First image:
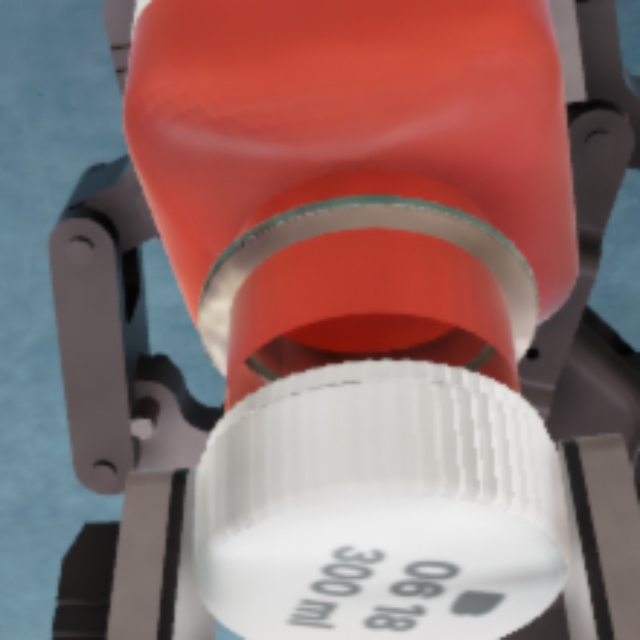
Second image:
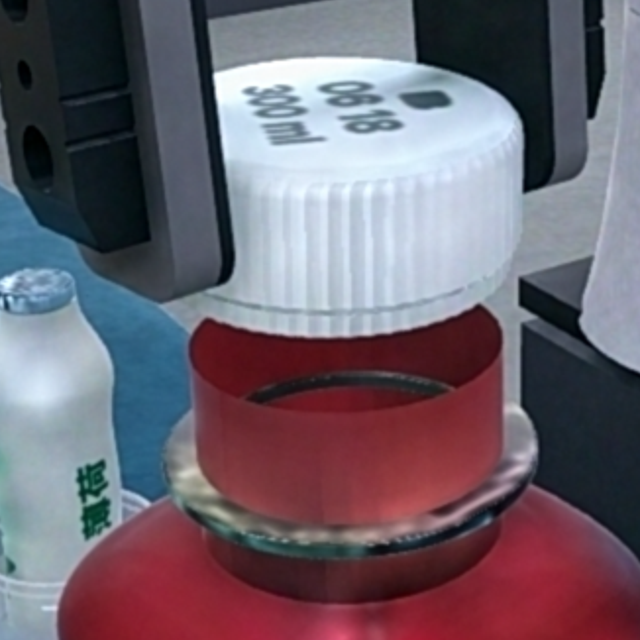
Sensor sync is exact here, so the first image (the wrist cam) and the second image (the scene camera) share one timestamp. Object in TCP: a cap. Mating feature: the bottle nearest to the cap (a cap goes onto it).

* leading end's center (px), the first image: (377, 458)
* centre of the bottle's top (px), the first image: (369, 325)
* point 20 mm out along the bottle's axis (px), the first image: (375, 456)
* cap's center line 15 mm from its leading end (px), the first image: (383, 574)
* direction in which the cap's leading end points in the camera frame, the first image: [-0.04, -0.66, 0.75]
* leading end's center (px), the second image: (334, 258)
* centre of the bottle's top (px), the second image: (350, 440)
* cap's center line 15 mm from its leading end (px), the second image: (332, 130)
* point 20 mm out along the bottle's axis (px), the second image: (343, 279)
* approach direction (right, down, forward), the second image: [0.03, 0.94, 0.35]
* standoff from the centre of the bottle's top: 22 mm
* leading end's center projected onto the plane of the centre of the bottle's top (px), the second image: (341, 433)
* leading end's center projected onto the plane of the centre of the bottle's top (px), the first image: (369, 314)
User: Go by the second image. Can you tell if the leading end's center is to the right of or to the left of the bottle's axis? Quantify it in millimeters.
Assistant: left, 1 mm
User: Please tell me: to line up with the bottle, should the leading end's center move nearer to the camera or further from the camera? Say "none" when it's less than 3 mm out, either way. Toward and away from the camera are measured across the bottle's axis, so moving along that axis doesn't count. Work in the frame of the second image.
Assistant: none
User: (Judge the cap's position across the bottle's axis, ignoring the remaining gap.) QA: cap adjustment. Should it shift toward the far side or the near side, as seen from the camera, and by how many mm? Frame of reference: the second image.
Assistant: Near side, 2 mm
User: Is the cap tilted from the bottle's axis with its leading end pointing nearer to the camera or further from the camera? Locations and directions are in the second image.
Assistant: further
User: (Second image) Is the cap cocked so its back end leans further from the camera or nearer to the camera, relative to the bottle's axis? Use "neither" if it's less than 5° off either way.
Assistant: neither
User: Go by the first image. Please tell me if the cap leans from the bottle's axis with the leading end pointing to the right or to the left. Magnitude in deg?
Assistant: 0°
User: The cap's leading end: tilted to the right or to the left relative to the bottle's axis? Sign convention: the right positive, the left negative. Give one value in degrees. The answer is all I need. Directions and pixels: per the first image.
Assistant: 0
